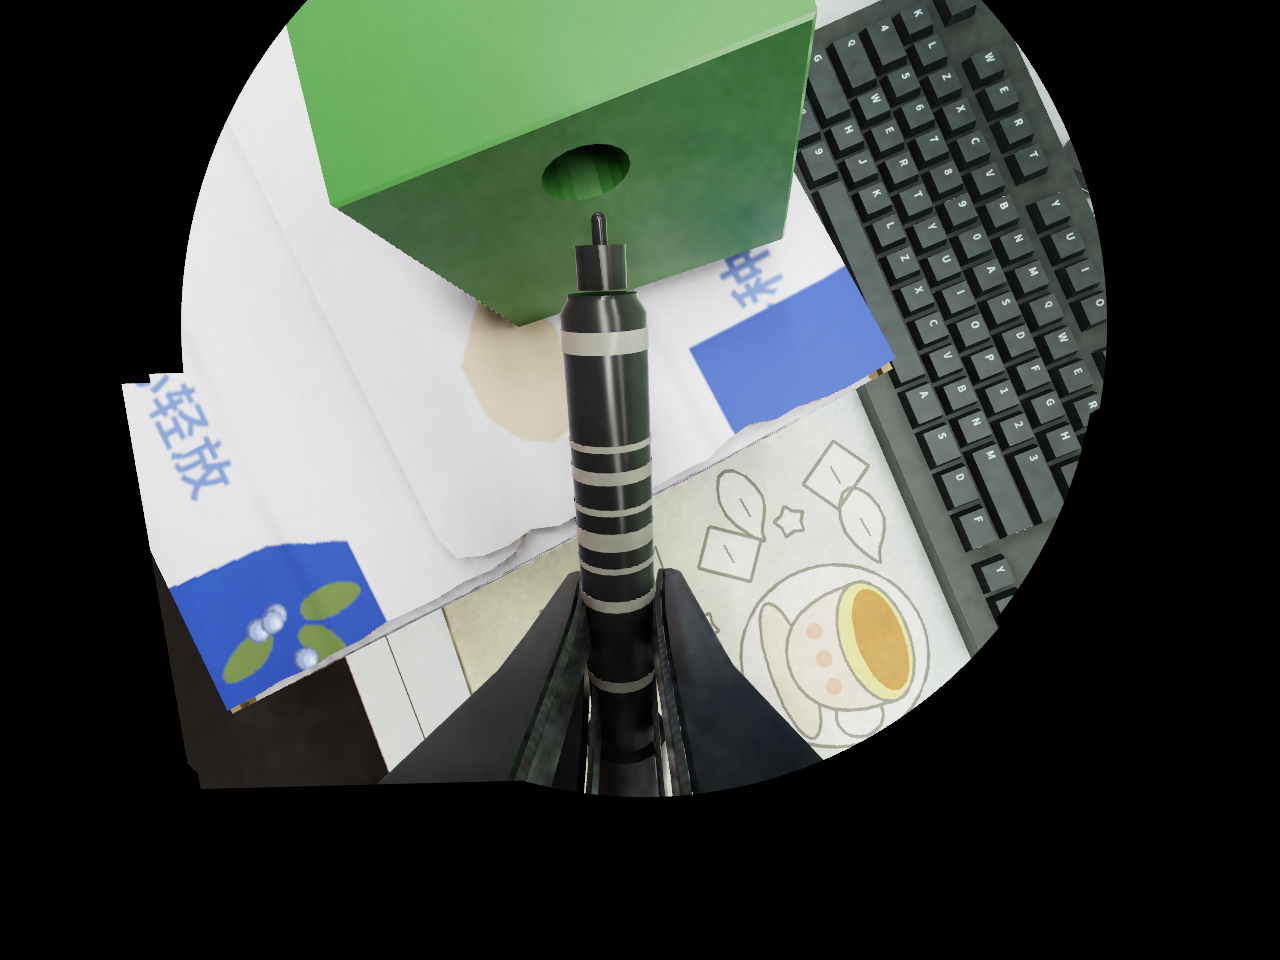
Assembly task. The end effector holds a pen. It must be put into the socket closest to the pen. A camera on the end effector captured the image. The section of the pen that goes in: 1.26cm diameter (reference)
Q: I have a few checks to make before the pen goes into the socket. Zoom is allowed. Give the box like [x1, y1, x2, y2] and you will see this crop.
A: [410, 0, 1040, 630]
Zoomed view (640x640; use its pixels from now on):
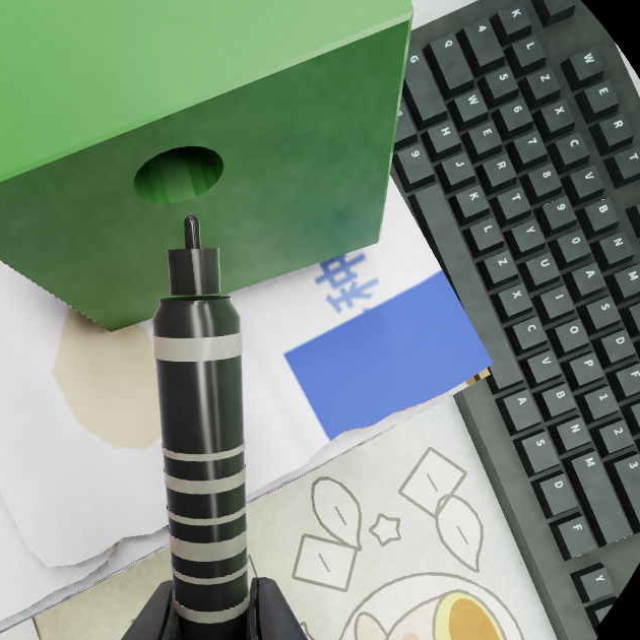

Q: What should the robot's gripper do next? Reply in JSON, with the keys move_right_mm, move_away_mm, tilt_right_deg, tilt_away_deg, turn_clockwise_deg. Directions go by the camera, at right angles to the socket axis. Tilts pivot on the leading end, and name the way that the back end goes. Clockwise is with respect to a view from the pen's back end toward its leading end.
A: {"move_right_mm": -0.3, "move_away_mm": 6.7, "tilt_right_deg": 13, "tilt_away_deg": -24, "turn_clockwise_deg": 0}
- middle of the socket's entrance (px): (178, 177)
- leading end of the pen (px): (191, 214)
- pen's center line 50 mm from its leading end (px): (209, 553)
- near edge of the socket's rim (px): (171, 149)
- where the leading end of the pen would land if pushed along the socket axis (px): (173, 148)
